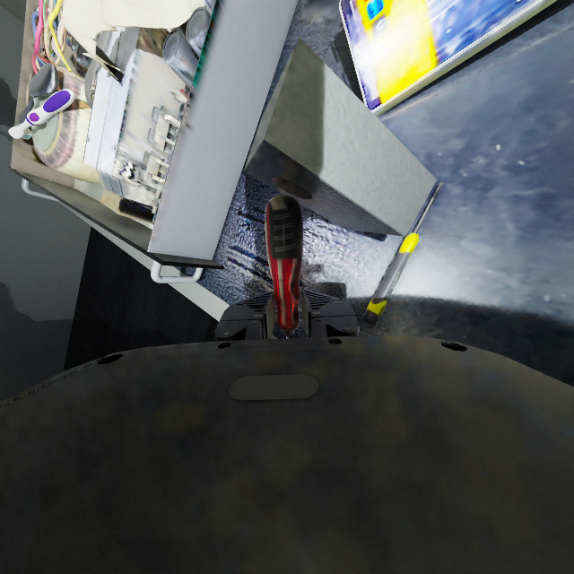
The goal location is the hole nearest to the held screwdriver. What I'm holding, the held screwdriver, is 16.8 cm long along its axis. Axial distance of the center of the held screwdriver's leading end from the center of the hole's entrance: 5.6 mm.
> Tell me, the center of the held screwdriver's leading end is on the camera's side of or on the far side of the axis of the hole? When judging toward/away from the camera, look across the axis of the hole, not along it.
Far side
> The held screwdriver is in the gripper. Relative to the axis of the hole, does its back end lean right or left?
Right
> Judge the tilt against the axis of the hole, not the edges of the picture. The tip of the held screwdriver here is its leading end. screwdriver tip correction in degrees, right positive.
26
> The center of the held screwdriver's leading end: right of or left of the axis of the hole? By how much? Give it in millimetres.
5 mm left
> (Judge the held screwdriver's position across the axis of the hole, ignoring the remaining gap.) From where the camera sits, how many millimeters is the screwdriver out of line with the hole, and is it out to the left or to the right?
5 mm, to the left
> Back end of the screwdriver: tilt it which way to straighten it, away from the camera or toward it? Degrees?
Away from the camera, 3°
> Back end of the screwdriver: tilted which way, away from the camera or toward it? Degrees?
Toward the camera, 3°
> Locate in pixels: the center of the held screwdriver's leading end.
[282, 195]
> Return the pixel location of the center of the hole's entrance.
[292, 189]
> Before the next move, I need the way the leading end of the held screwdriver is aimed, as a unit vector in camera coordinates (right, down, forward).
[-0.05, -0.98, -0.21]
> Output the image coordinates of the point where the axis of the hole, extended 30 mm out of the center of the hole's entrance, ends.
[277, 226]
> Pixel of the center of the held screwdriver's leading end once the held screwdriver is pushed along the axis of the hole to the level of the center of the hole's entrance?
[285, 189]
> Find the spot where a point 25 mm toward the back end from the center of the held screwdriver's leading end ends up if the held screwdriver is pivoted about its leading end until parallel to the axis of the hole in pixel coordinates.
[271, 225]
